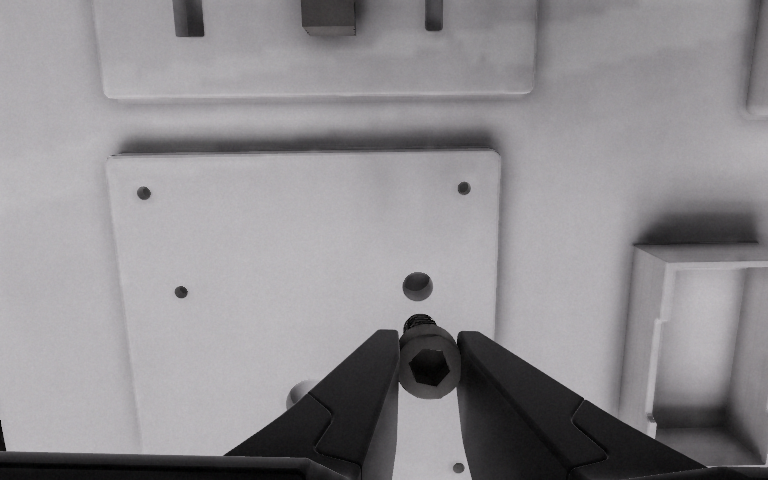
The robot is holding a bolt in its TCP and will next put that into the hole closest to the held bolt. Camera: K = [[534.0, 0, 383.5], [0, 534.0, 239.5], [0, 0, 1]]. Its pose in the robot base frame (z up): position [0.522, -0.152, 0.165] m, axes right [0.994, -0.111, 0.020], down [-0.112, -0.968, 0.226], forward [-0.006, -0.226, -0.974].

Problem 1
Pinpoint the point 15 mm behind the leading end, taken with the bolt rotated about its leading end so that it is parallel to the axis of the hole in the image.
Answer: (426, 357)
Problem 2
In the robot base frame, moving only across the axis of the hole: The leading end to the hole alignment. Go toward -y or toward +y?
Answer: +y
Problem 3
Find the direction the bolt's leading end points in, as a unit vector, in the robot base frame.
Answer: [0.01, -0.15, -0.99]
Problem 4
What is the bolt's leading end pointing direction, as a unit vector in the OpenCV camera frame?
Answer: [0.00, -0.08, 1.00]
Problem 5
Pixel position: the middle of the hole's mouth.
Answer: (417, 286)
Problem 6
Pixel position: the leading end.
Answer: (420, 330)
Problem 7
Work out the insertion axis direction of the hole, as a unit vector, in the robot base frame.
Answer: [0.00, 0.00, -1.00]
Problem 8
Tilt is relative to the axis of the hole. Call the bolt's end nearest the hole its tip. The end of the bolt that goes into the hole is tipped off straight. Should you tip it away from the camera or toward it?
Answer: toward
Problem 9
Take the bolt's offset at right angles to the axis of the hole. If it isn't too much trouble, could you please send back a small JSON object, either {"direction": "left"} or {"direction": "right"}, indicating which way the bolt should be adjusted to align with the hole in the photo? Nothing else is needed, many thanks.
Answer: {"direction": "right"}
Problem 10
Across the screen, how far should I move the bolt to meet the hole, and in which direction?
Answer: 2 mm to the right
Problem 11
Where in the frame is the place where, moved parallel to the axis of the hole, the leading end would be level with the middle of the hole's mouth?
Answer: (411, 289)
